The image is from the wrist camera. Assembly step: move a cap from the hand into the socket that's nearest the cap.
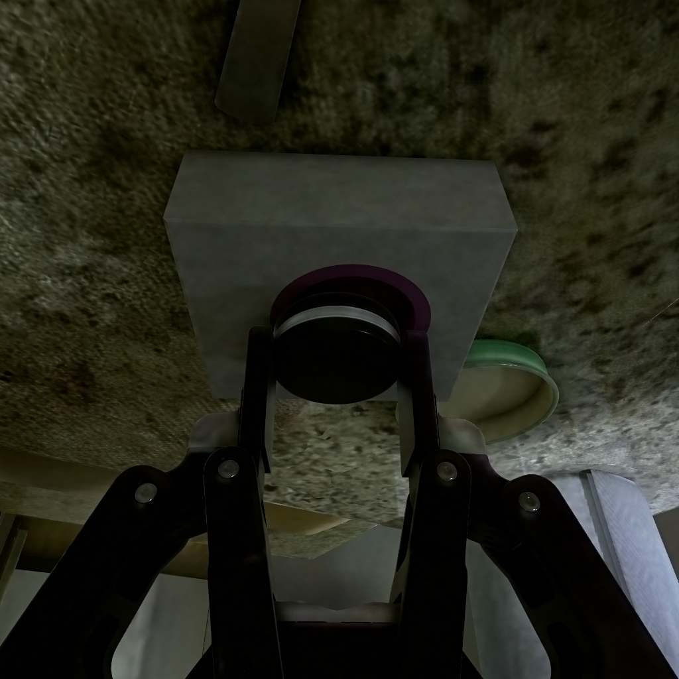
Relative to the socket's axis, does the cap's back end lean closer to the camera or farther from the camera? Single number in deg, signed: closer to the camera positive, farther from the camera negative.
+1

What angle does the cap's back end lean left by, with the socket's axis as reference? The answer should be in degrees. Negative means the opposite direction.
+1

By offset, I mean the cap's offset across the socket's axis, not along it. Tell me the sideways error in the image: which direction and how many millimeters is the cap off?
Left, 4.5 mm

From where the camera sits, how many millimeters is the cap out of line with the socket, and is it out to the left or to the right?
4.5 mm, to the left

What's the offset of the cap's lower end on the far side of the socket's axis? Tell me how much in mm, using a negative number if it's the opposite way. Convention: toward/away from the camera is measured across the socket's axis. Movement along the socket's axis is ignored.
+2.6

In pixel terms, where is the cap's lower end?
[336, 334]

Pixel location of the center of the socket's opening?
[350, 323]

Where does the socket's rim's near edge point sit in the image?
[350, 276]

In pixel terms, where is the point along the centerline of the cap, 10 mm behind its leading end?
[336, 359]

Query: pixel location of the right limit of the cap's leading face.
[399, 334]

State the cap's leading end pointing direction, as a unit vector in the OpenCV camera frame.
[0.00, -0.77, 0.64]

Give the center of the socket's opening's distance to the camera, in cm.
16.2 cm

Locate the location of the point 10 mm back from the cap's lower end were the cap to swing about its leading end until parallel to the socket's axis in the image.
[336, 360]

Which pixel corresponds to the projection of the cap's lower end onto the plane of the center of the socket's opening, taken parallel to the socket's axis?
[336, 329]
